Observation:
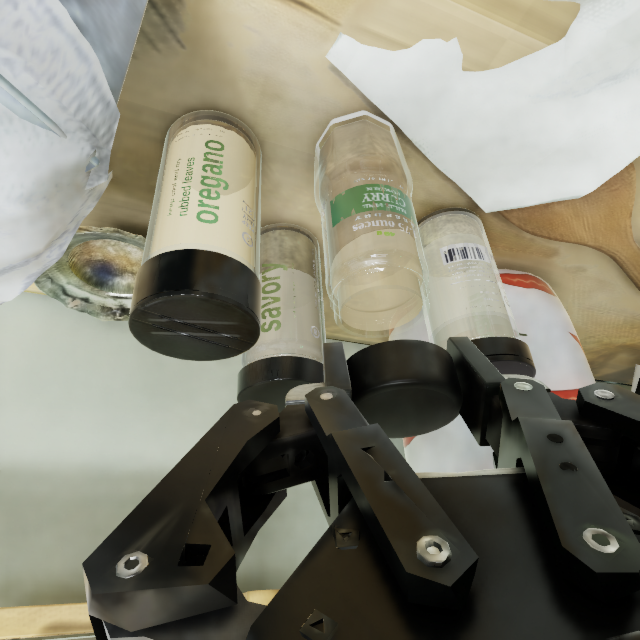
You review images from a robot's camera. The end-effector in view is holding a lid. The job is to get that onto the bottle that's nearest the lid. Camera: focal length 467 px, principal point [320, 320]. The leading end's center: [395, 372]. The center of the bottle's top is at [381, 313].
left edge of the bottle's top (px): [334, 321]
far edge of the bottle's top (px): [385, 337]
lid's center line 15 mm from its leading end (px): [401, 409]
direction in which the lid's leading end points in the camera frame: [-0.03, -0.78, 0.62]
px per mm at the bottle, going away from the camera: 1.4
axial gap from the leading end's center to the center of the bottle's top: 25.7 mm
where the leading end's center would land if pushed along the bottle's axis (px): [386, 312]
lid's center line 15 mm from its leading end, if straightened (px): [402, 411]
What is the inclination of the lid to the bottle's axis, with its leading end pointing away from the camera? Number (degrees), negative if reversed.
6
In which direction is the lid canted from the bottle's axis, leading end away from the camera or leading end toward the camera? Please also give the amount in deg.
away, 6 degrees
